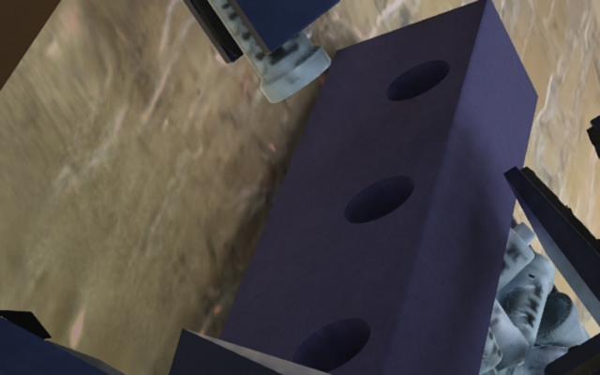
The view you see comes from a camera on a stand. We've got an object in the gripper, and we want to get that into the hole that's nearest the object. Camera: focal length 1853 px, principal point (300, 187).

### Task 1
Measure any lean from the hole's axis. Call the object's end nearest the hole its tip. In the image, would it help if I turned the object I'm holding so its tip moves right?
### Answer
No

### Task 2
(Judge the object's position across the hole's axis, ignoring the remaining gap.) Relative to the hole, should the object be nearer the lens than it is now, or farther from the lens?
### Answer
Nearer

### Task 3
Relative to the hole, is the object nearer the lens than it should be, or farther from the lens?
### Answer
Farther

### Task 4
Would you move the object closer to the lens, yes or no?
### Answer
Yes

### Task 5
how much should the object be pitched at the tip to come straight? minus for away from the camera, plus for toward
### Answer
-13.4°

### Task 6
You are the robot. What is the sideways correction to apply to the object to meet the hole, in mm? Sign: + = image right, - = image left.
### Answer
+2.9 mm

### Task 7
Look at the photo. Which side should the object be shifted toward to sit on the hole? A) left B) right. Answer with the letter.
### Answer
B
